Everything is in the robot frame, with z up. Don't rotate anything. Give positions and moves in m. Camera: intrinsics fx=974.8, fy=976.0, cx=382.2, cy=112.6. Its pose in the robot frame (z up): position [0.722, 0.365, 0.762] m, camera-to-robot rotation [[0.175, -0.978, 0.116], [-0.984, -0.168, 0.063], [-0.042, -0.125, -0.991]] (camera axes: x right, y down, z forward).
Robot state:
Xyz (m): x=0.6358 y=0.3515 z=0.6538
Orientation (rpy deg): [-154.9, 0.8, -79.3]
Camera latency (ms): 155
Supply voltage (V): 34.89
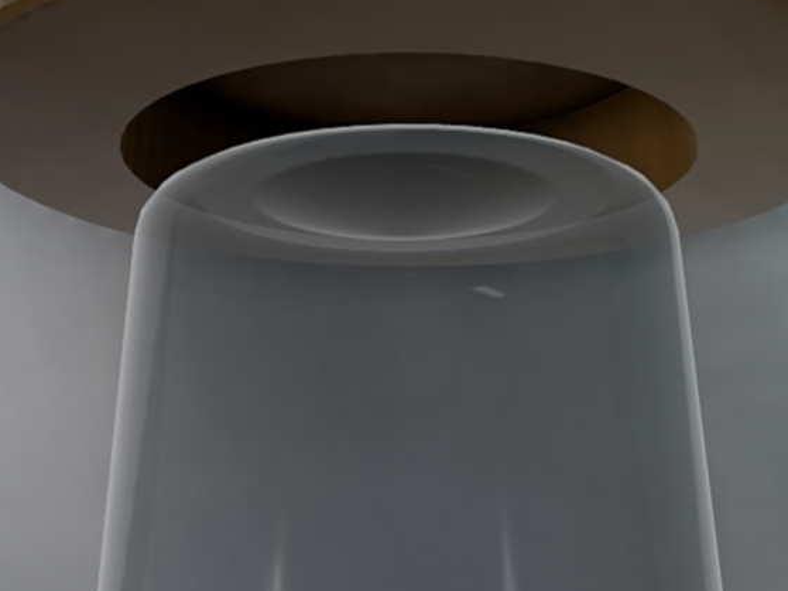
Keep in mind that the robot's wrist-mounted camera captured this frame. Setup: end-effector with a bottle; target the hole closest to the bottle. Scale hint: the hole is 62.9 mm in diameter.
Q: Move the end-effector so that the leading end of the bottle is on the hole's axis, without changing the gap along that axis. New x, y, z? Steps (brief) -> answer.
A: Now at x=0.6358 y=0.3515 z=0.6538
Move by x=0.0020 y=-0.0001 z=0.0078
x: 0.6358 + 0.0020 = 0.6378
y: 0.3515 - 0.0001 = 0.3514
z: 0.6538 + 0.0078 = 0.6616
So: x=0.6378 y=0.3514 z=0.6616
